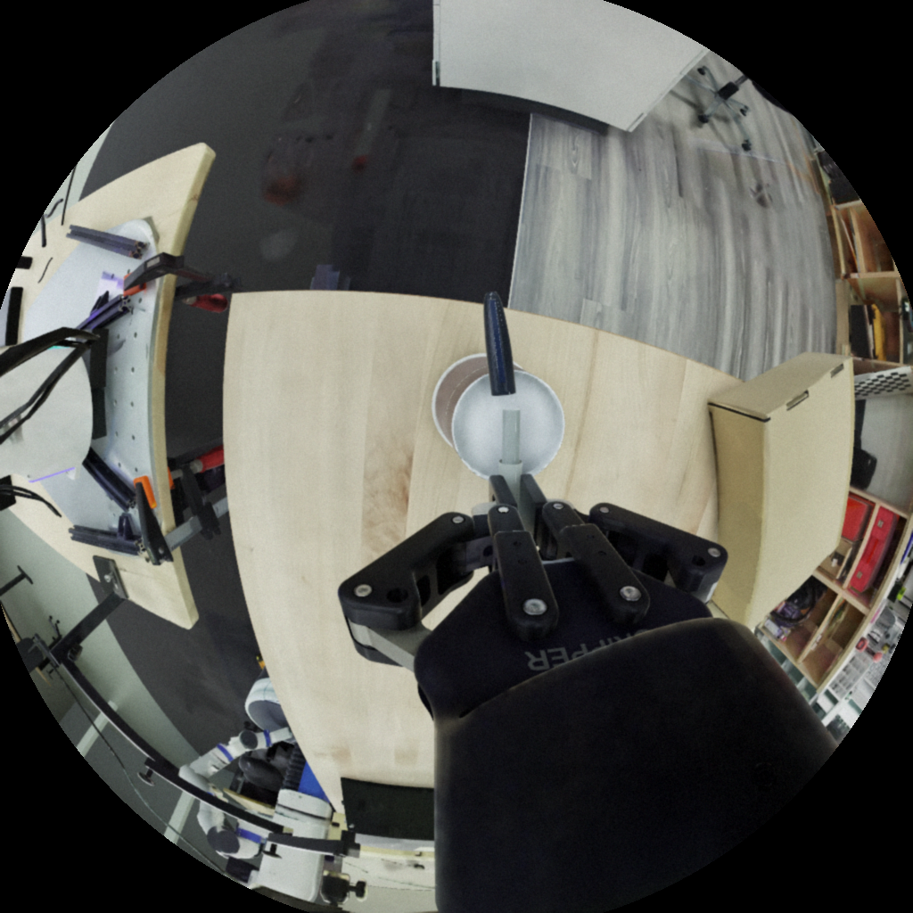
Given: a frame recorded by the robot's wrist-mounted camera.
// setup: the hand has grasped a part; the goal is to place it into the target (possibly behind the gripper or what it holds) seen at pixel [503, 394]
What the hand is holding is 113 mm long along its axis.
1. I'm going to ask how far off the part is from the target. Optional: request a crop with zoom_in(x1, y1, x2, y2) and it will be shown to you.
zoom_in(460, 360, 570, 470)
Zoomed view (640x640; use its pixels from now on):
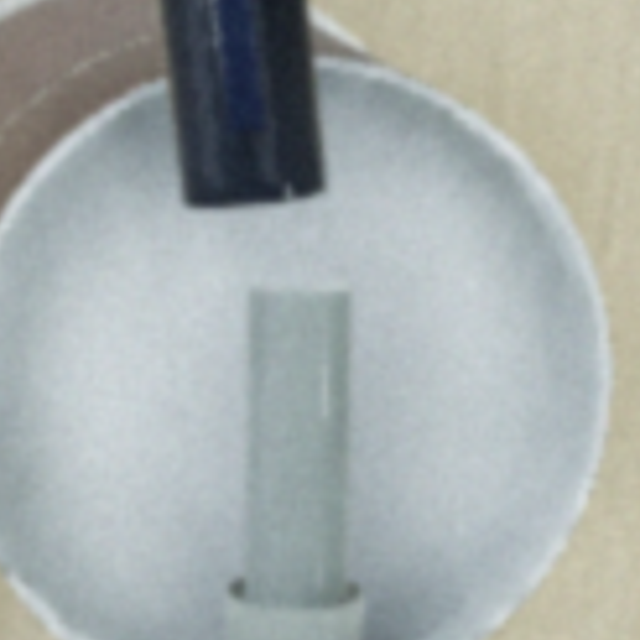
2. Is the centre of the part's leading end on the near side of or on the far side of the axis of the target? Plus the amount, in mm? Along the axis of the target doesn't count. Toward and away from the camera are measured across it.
Hard to tell from this view: probably between 11.0 mm to the near side and 10.0 mm to the far side. I'd look again from closer, or from another side.
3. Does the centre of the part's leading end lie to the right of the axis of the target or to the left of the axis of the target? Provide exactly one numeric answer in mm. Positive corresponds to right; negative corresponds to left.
3.0
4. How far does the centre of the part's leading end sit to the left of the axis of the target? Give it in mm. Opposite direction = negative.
-3.0
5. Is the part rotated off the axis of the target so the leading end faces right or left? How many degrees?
right, 6°
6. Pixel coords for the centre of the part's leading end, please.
x=300, y=286
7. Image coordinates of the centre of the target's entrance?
x=255, y=199
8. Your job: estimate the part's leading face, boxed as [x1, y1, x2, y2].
[247, 279, 352, 293]
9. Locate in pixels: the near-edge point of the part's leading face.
x=301, y=293
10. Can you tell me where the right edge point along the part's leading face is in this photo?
x=353, y=287
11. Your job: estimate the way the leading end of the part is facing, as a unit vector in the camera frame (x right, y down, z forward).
[-0.02, -0.96, -0.27]
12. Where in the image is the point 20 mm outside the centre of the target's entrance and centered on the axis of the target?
x=278, y=430
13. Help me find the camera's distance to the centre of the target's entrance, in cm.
16.3 cm
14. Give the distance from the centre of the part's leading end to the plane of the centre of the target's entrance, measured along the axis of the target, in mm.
7.7 mm
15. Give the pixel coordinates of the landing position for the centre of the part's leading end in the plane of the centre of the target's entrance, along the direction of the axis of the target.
x=290, y=196
